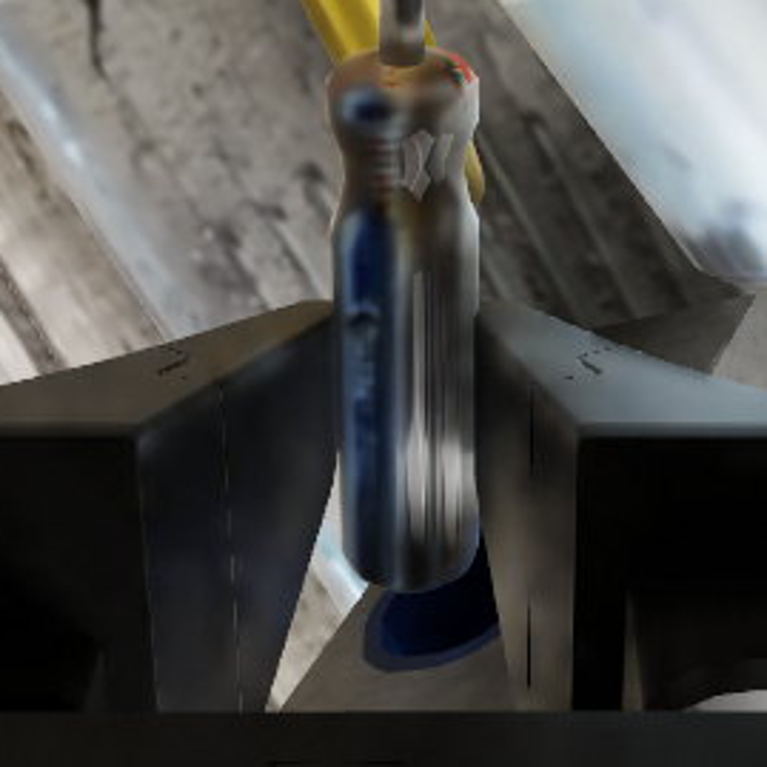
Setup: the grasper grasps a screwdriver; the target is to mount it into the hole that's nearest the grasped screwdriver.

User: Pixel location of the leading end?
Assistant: (409,571)
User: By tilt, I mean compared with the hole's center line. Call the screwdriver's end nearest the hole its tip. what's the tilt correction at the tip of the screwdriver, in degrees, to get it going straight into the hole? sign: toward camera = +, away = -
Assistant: +11°
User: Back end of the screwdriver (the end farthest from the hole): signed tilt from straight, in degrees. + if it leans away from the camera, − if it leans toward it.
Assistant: -11°
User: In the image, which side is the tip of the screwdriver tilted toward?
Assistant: Left
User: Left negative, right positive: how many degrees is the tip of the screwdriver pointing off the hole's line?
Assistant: -25°
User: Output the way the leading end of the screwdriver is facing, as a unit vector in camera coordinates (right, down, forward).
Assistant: [-0.02, 0.93, 0.38]
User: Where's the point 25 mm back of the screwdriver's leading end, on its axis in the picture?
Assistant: (408,360)
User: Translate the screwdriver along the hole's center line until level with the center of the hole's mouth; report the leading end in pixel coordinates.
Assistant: (431,607)
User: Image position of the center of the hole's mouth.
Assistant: (461,593)
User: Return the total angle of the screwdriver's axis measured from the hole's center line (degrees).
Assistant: 27
